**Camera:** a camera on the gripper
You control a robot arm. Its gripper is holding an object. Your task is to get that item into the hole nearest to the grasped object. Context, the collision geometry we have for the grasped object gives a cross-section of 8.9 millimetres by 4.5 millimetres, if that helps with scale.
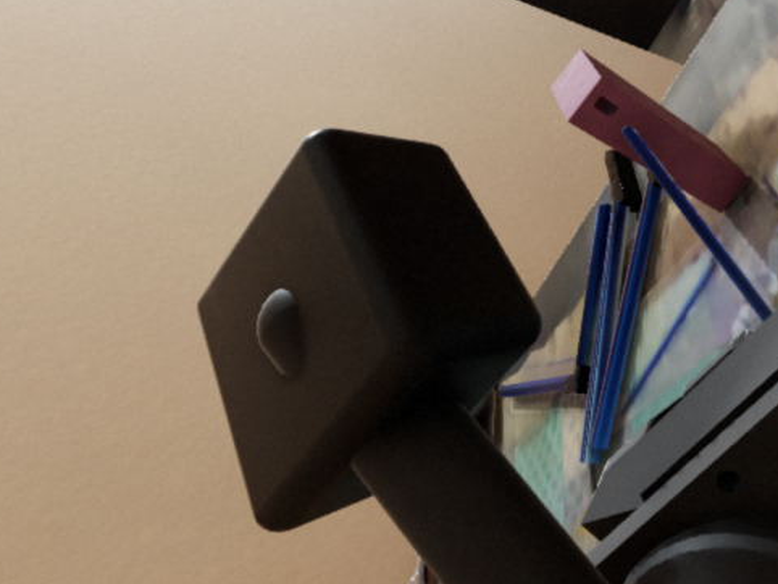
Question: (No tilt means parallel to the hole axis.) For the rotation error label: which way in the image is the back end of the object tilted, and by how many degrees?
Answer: Right, 13°
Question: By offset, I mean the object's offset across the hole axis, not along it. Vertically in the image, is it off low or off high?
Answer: Low
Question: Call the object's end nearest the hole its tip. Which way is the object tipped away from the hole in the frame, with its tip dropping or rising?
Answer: rising
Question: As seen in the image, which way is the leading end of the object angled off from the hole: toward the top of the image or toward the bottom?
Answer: top
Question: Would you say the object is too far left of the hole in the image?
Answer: No
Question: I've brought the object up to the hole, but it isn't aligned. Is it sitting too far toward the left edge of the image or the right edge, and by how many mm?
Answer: The right edge, 6 mm
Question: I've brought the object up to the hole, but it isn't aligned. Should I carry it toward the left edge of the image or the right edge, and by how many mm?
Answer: The left edge, 6 mm
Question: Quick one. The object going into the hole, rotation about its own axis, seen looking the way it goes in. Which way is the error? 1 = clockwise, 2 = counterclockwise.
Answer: 1
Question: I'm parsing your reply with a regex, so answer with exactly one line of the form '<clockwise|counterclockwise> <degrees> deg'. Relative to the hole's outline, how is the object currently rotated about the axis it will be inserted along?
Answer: clockwise 12 deg
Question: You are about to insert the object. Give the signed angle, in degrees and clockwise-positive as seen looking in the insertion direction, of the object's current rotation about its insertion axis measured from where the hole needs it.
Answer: +12°
